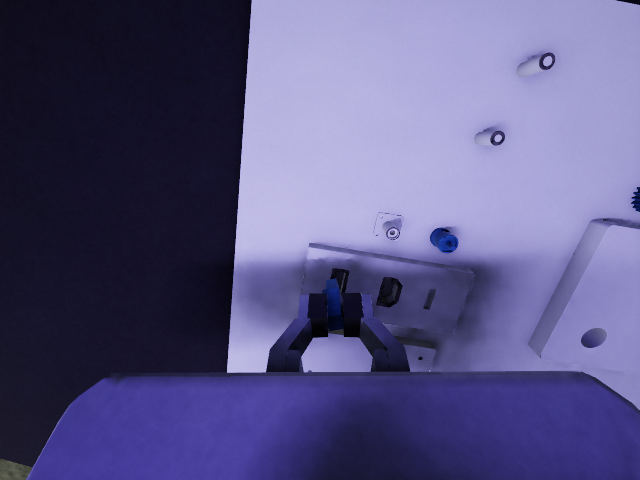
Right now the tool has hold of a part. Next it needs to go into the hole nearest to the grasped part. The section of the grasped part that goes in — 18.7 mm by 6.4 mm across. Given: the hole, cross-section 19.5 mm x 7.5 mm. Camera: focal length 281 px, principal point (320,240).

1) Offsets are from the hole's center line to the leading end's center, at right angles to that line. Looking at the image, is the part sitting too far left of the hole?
Yes
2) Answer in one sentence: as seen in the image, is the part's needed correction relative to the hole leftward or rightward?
Its needed correction is rightward.
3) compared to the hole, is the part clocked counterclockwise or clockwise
counterclockwise
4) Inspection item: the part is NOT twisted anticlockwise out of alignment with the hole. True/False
False
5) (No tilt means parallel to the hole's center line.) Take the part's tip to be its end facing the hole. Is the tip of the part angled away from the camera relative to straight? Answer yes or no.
no
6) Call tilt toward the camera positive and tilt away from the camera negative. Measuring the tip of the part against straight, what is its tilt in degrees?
+6.9°
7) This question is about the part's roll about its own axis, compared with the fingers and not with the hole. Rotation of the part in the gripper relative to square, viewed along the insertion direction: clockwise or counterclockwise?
Counterclockwise
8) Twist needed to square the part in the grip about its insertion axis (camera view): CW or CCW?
CW
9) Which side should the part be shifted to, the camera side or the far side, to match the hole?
The far side, 8.3 mm.
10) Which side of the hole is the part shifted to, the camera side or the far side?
The camera side, 8.3 mm.
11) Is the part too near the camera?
Yes
